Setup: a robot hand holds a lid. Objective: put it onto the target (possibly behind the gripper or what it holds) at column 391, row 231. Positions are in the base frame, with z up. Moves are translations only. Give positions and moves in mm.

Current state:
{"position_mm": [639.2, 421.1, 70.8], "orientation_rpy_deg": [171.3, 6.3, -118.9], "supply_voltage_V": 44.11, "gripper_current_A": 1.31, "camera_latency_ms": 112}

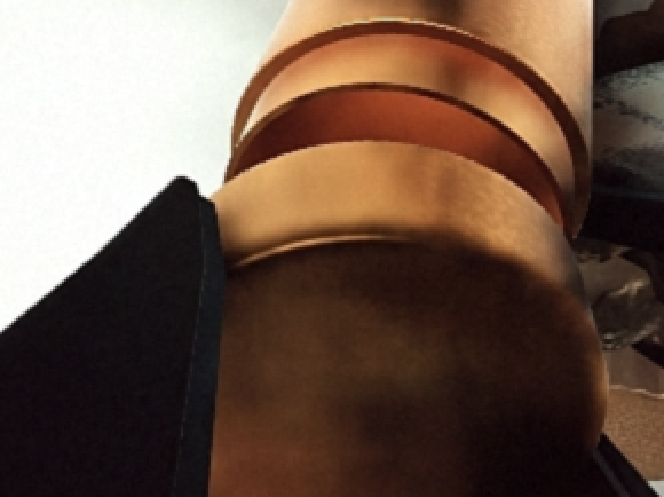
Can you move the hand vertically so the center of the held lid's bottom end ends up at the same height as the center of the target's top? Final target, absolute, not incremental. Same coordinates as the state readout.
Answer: [639.2, 421.1, 60.8]
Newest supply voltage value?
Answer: 44.11 V
